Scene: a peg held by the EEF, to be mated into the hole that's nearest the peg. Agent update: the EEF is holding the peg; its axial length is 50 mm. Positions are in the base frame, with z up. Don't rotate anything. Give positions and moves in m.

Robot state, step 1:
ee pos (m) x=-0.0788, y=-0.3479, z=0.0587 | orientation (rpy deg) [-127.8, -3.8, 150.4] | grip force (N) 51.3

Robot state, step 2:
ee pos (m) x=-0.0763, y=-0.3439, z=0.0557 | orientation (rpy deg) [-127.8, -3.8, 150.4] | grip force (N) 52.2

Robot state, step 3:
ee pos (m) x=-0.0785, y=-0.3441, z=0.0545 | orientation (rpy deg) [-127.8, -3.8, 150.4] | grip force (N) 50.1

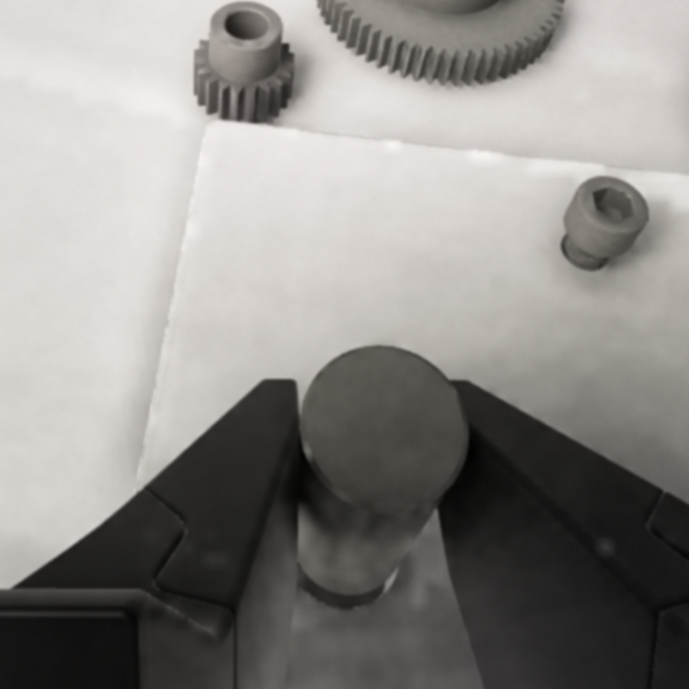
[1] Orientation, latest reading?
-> [-127.8, -3.8, 150.4]

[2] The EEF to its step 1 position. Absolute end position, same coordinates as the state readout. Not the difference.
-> x=-0.0788, y=-0.3479, z=0.0587
